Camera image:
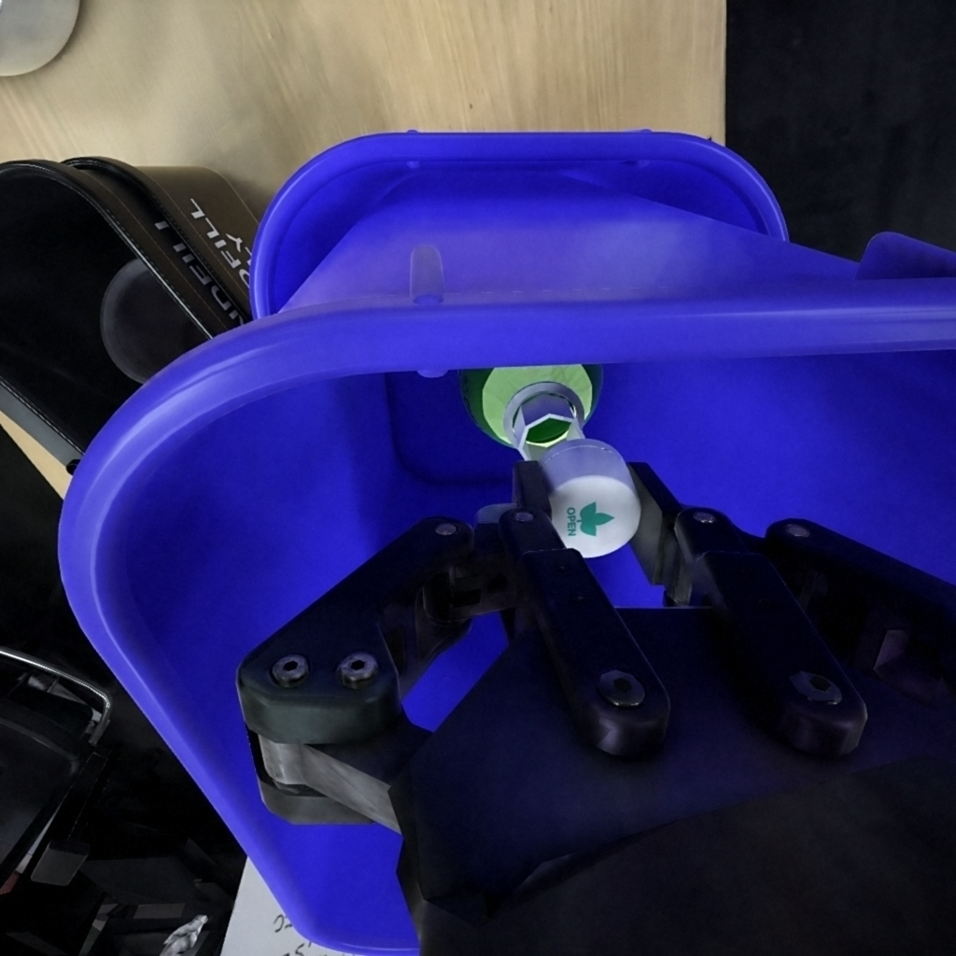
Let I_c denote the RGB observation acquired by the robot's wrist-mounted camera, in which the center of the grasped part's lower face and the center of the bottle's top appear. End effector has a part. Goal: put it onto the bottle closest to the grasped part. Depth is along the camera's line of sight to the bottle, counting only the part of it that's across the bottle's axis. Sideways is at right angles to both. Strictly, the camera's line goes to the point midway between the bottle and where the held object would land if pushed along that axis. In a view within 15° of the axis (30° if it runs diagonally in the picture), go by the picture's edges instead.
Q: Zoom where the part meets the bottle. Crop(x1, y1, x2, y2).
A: crop(480, 330, 680, 530)
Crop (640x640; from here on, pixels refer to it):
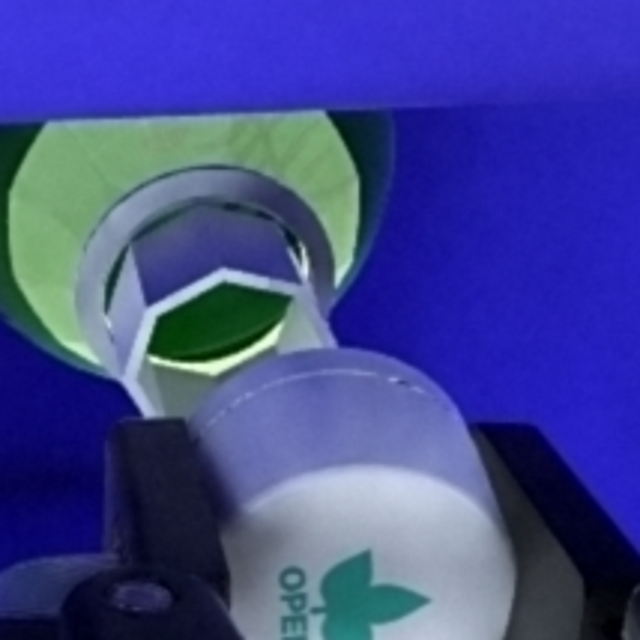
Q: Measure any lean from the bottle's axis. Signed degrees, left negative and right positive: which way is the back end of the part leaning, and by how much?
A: -3°
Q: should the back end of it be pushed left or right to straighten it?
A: right
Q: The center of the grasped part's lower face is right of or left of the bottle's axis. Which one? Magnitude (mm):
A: right, 5 mm
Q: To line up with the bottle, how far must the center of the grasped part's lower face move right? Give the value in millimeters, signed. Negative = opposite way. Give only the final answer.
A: -5
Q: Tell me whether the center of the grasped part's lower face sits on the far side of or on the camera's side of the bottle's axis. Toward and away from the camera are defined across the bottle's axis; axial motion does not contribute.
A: camera's side
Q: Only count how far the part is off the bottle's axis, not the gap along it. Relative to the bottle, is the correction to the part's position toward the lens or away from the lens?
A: Away from the lens
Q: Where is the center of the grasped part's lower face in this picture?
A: [318, 477]
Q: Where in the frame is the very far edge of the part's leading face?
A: [356, 589]
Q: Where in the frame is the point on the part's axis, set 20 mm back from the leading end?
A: [350, 602]
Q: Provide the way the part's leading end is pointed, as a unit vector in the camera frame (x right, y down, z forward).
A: [0.02, -0.56, 0.83]
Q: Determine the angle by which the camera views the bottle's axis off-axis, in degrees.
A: 31 degrees
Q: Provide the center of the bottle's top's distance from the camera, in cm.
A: 19.6 cm
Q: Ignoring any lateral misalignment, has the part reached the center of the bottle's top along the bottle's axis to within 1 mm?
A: no
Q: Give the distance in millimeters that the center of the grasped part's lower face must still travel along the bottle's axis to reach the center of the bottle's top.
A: 29 mm
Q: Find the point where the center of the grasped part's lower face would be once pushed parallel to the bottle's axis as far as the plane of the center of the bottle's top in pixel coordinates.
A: [266, 338]
